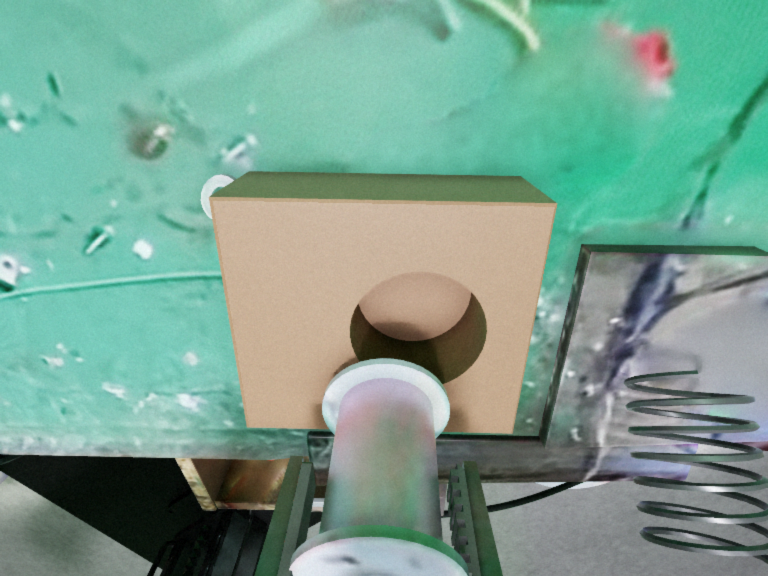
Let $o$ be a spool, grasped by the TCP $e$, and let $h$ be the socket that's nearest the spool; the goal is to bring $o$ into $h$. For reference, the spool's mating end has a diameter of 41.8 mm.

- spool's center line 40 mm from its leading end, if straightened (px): (383, 517)
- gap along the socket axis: 4.7 mm
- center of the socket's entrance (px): (418, 334)
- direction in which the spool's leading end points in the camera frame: [0.03, -0.52, 0.86]
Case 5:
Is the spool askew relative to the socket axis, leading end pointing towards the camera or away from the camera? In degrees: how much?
towards, 5°
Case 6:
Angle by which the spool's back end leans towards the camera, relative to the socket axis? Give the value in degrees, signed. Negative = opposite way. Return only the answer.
-5
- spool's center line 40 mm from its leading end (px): (382, 526)
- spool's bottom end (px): (385, 406)
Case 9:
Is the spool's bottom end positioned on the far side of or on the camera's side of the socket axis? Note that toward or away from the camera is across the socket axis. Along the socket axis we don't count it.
far side
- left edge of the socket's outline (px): (349, 336)
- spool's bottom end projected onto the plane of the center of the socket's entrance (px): (386, 397)
